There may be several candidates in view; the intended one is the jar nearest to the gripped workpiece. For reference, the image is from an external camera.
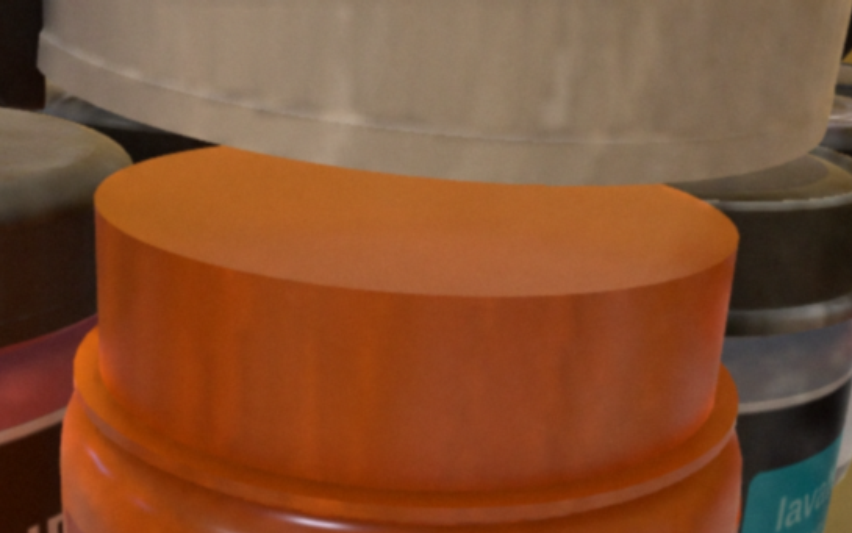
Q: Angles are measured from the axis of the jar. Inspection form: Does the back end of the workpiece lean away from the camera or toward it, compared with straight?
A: The back end leans 5.4° toward the camera.

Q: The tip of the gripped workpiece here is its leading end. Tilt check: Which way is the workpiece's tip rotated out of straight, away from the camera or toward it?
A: The tip is rotated 5.4° away from the camera.

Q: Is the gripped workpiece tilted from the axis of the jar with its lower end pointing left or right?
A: left

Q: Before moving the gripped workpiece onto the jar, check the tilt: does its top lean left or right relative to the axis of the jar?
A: right

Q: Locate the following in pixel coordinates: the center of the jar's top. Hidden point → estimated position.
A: [421, 199]

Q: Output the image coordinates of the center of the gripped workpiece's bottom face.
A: [436, 63]

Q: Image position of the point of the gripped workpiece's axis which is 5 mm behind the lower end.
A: [442, 3]

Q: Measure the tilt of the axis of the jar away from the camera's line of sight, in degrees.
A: 77.0 deg

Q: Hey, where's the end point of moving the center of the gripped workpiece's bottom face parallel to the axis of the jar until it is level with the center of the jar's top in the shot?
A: [427, 199]

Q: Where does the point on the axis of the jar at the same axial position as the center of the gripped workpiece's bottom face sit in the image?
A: [429, 63]
